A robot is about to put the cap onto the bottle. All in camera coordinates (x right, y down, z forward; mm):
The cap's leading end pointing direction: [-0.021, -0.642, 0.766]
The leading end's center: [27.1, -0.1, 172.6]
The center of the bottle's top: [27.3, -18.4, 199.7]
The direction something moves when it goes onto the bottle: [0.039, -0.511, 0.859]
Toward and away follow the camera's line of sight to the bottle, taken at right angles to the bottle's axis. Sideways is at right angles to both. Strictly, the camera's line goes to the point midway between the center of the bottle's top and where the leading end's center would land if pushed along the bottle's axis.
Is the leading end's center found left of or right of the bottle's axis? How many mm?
right, 0.7 mm
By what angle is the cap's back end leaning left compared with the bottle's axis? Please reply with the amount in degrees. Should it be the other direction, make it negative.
-1.2
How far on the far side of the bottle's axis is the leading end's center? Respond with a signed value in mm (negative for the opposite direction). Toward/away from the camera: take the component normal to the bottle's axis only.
2.1
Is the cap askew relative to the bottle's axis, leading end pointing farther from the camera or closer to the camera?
closer
